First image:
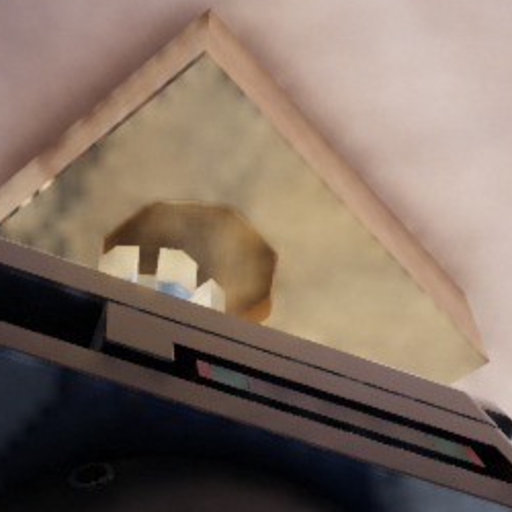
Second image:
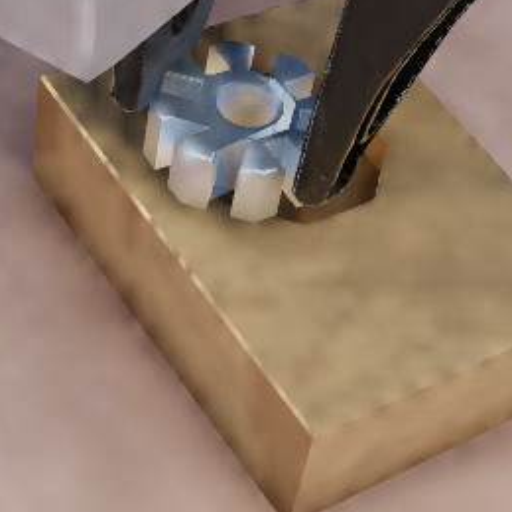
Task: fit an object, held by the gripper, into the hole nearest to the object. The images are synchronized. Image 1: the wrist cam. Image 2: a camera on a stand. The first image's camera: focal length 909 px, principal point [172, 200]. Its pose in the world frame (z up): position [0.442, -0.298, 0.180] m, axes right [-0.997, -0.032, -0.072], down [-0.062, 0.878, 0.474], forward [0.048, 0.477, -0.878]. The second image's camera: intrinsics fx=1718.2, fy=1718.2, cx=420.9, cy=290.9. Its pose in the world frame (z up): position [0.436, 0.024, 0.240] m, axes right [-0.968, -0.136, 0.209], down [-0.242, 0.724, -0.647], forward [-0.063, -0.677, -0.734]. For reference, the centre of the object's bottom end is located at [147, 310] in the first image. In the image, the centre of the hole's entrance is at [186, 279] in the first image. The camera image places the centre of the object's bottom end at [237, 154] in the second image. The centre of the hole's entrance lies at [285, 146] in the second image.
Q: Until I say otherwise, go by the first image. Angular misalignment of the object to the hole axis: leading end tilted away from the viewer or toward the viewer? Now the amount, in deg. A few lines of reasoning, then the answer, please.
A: If it were straight, the object would be seen about 36° from end-on
It's seen about 36° from end-on
Its back end leans 36 - 36 = 0°
Final answer: 0 degrees
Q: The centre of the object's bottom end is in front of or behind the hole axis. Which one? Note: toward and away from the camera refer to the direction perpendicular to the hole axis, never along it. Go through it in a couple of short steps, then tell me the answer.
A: The first image: leading end at [147, 310], hole at [186, 279]
The second image: leading end at [237, 154], hole at [285, 146]
Let g be the gap along the axis, d the offset away from the first image's camera, and s the offset to the right in the first image
s ≈ -6.9 mm
In the first image it looks 7.2 mm out along the axis: 0.55 g + 0.83 d + 0.03 s = 7.2
In the second image it looks -3.1 mm out along the axis: 0.72 g - 0.69 d - 0.09 s = -3.1
Solving: g = 2.1 mm, d = 7.6 mm
Final answer: behind
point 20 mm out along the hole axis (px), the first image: [179, 340]
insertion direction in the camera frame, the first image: [0.07, -0.47, 0.88]
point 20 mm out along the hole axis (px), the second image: [303, 62]
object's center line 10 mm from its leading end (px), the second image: [245, 112]
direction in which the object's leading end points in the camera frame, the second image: [-0.22, 0.64, 0.73]
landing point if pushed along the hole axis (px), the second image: [236, 162]
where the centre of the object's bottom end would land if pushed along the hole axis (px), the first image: [148, 305]
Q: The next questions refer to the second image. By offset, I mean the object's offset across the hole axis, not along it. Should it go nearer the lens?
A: No
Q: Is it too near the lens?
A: Yes
